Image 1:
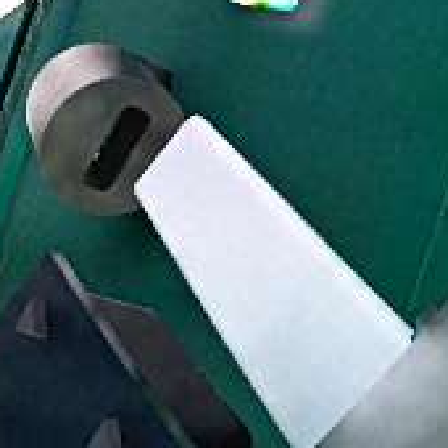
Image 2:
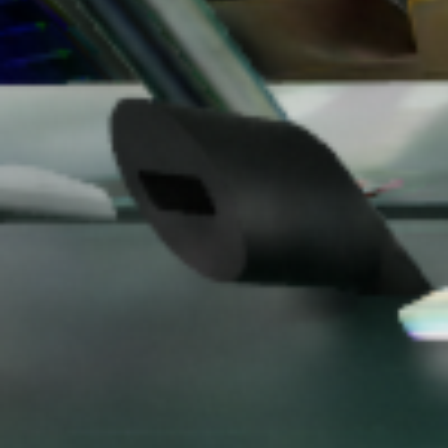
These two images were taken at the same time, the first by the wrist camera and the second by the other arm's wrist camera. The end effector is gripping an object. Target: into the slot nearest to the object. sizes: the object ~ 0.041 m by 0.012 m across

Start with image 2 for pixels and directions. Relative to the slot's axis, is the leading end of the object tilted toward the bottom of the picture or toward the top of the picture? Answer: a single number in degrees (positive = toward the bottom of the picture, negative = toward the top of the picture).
1.2
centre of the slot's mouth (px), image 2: [177, 193]
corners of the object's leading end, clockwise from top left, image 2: [31, 165], [107, 191], [120, 224], [45, 199]
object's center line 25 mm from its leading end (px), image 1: [193, 186]
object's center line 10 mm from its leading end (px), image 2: [39, 191]
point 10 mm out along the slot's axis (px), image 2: [145, 190]
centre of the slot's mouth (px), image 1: [116, 149]
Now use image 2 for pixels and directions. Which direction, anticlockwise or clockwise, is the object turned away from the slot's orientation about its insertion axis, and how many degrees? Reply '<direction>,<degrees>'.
clockwise,8.5
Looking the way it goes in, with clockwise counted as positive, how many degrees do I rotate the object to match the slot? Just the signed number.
-8.5
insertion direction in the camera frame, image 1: [-0.39, -0.38, 0.84]
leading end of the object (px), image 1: [172, 159]
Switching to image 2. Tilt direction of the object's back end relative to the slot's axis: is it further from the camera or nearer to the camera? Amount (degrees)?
1.2° nearer
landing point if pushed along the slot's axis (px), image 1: [144, 119]
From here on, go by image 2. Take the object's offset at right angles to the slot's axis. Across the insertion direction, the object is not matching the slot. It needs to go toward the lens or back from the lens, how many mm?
Back from the lens, 18.2 mm.
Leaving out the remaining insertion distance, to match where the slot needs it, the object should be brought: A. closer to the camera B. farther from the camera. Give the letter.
B
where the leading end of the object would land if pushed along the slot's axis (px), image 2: [210, 208]
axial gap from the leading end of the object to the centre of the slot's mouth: 40.5 mm
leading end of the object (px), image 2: [75, 195]
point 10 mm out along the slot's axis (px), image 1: [121, 159]
